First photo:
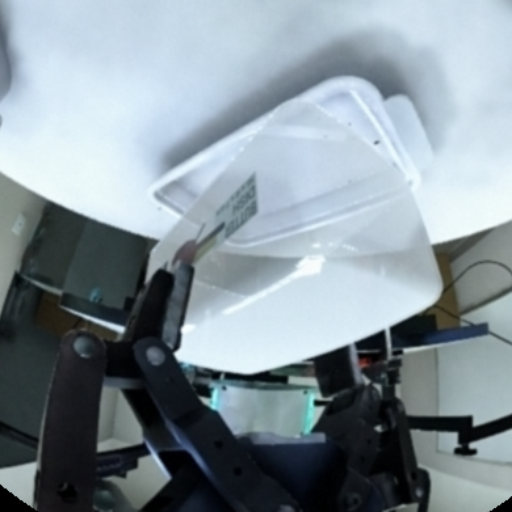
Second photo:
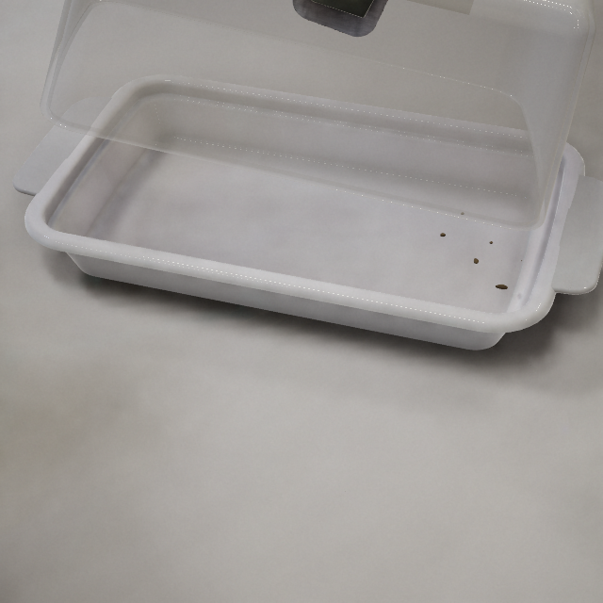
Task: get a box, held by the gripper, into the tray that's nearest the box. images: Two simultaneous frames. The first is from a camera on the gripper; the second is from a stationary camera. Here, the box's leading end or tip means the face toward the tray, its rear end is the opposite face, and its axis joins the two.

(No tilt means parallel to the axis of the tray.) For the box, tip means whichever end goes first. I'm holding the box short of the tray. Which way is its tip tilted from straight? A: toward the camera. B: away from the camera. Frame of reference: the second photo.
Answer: A
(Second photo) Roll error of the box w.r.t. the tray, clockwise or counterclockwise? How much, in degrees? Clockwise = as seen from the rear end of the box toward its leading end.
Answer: Counterclockwise, 13.3 deg
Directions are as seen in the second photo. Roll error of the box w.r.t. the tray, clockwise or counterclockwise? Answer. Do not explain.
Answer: Counterclockwise
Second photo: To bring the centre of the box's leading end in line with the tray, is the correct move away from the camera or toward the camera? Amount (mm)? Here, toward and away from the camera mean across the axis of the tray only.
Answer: Toward, 3.3 mm
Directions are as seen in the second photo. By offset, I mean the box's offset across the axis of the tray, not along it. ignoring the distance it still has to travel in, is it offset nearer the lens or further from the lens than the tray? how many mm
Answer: further from the lens, 3.3 mm
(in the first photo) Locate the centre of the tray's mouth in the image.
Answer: [276, 195]
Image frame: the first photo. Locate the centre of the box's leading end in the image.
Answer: [266, 232]
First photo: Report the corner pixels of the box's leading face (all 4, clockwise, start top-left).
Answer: [298, 82], [419, 186], [250, 300], [144, 258]
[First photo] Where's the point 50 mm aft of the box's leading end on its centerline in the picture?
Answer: [267, 317]
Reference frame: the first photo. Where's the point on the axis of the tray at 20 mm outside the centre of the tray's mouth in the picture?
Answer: [274, 225]
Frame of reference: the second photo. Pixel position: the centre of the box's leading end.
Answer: [302, 108]
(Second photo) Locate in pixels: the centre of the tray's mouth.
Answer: [311, 183]
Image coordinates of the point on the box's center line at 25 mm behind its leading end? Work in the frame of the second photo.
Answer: [321, 32]
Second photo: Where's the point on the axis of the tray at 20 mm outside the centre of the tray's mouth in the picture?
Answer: [312, 127]
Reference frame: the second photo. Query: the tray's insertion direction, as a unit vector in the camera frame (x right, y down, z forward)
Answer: [0.00, 0.77, 0.64]
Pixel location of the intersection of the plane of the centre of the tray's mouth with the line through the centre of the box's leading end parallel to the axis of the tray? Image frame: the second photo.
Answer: [302, 177]
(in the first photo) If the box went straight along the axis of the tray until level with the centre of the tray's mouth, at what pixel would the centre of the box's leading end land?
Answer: [268, 195]
